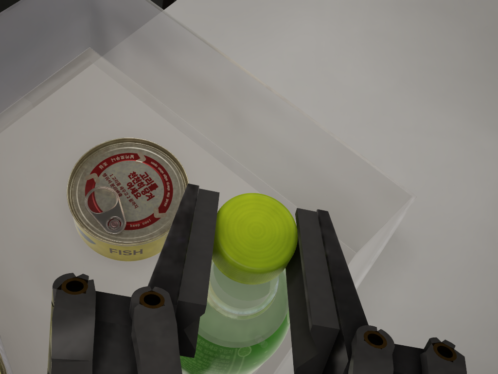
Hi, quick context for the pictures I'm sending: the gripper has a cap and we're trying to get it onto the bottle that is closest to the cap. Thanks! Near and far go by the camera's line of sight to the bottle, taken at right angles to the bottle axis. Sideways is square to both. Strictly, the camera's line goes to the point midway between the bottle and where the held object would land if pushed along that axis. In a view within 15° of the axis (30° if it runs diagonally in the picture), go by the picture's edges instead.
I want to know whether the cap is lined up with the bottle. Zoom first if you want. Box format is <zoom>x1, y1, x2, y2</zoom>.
<zoom>160, 200, 330, 370</zoom>
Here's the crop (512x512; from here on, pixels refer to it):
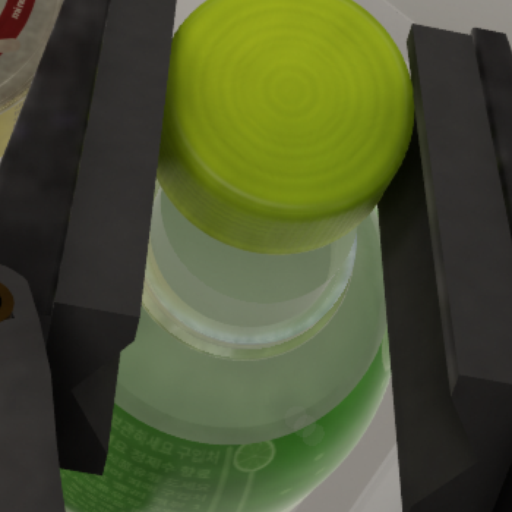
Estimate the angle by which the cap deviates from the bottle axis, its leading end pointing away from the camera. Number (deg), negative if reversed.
0
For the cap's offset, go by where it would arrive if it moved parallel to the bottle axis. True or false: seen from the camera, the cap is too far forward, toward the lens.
False
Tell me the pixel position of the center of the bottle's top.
(260, 203)
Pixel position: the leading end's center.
(271, 131)
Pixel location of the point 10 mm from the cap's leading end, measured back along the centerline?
(286, 100)
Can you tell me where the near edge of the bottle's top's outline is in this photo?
(216, 292)
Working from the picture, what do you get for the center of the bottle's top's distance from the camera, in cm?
21.0 cm
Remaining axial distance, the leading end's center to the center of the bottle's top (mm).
15.1 mm
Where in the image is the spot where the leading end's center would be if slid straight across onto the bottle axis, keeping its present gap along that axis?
(281, 163)
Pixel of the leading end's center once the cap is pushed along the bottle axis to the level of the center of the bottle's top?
(250, 173)
